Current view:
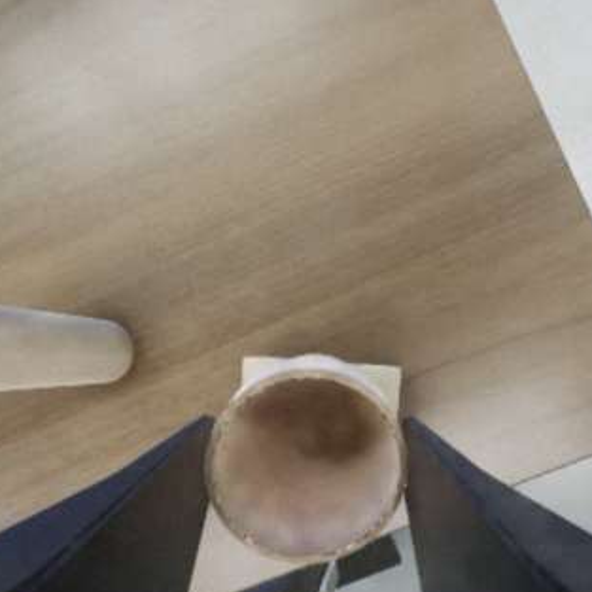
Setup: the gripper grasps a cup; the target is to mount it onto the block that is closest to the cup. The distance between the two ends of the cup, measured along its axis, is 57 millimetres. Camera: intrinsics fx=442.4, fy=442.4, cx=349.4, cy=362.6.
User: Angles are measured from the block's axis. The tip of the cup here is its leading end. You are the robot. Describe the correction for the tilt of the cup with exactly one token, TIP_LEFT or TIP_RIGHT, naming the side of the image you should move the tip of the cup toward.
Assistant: TIP_RIGHT

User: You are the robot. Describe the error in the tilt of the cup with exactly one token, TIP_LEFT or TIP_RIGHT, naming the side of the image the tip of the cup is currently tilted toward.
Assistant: TIP_LEFT

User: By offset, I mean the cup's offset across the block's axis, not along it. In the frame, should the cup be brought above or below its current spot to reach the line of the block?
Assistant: Above

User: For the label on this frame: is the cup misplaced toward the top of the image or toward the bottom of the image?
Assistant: Bottom

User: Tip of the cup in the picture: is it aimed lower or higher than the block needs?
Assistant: higher
